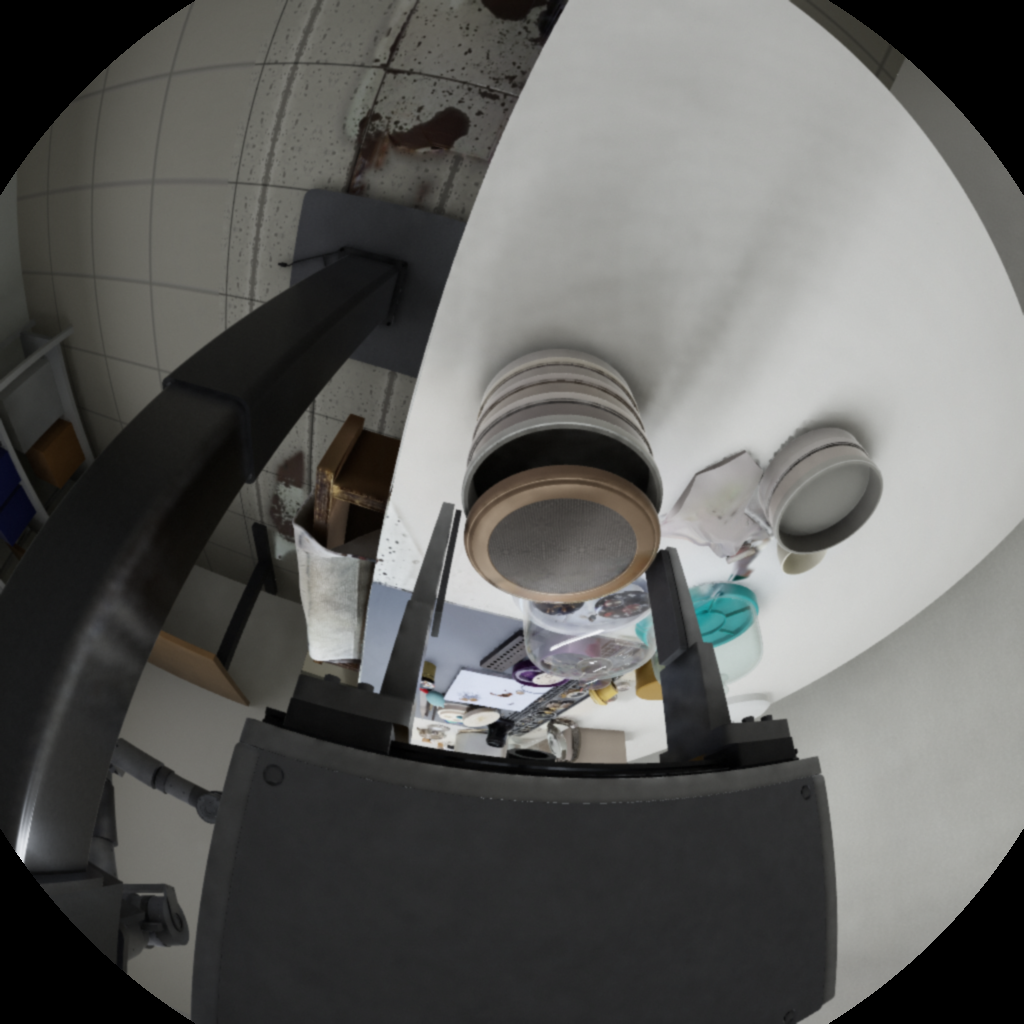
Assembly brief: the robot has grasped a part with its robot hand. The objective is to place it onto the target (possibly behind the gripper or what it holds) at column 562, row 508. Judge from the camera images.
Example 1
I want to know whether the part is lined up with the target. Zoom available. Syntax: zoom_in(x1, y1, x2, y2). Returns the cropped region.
zoom_in(360, 330, 710, 680)
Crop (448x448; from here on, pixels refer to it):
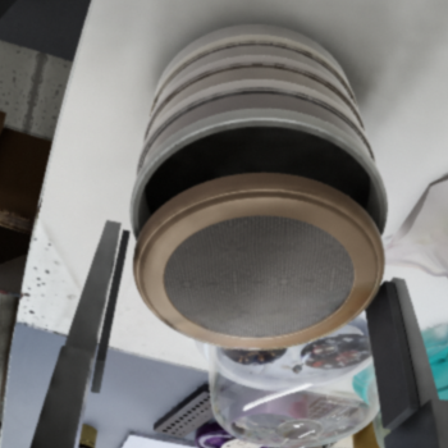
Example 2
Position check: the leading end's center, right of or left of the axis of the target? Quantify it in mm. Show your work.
Leading end at (258, 270), target at (259, 228)
Gap along the axis ≈ 0.9 mm
Pushed straight on, it lands at (258, 268)
Its miss has a component of 2.2 px left
Scale that way ≈ 3.65 px/mm
Offset = 2.2 / 3.65 = 0.6 mm
Final answer: left, 0.6 mm
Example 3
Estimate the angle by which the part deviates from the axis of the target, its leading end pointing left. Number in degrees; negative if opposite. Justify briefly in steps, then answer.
Leading end at (258, 270)
10 mm back along its center line: (259, 298)
If it were straight, that would be at (259, 298)
The difference has a component of 0.1 px right
At about 3.68 px/mm, that's 0.1 / 3.68 = 0.0 mm
Its rear end leans asin(0.0 / 10) = 0° that way
Final answer: 0
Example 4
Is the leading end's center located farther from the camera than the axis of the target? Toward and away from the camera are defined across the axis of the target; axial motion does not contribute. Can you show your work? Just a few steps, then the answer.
Leading end at (258, 270), target at (259, 228)
Gap along the axis ≈ 0.9 mm
Pushed straight on, it lands at (258, 268)
Its miss has a component of 39.9 px farther from the camera
Scale that way ≈ 2.48 px/mm
Offset = 39.9 / 2.48 = 16.1 mm
Final answer: yes
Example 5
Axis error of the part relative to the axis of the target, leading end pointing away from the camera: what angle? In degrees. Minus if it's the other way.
0
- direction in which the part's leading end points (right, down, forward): [0.05, -0.71, 0.70]
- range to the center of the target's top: 14.0 cm
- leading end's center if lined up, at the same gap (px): (259, 230)
